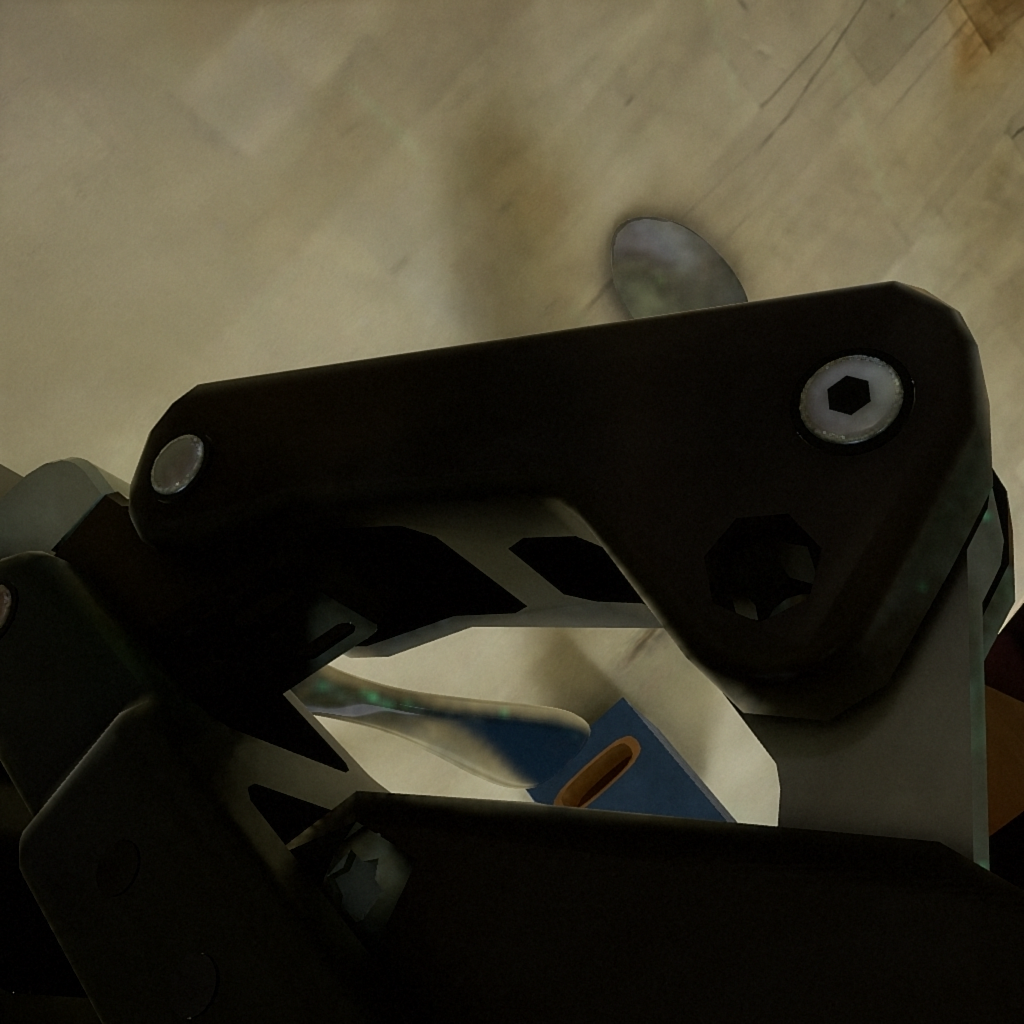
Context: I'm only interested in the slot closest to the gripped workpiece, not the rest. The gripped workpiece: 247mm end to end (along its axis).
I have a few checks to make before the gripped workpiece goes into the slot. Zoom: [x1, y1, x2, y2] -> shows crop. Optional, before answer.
[380, 570, 780, 970]
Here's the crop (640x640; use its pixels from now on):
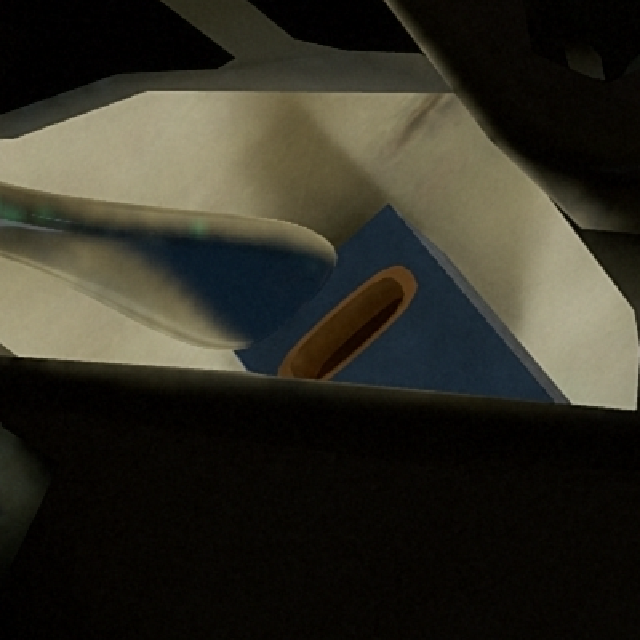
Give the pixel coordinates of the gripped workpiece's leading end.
[298, 298]
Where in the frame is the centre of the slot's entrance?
[346, 330]
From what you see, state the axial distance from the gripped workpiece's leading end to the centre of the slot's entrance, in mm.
42.8
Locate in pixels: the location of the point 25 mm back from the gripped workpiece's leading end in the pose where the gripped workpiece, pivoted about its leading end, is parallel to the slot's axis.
[236, 257]
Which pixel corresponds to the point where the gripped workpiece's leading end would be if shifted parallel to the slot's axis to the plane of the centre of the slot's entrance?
[384, 355]
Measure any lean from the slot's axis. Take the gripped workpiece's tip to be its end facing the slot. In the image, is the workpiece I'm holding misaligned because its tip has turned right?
Yes
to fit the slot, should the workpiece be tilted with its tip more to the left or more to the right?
left
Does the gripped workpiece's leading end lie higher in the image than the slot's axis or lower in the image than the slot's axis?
lower
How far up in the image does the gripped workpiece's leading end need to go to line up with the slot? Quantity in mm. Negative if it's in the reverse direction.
5.0
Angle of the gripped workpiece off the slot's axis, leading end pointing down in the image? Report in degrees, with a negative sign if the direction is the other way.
-8.0
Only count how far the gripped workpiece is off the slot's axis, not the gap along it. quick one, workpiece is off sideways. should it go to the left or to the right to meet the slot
to the left
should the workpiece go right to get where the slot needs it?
no
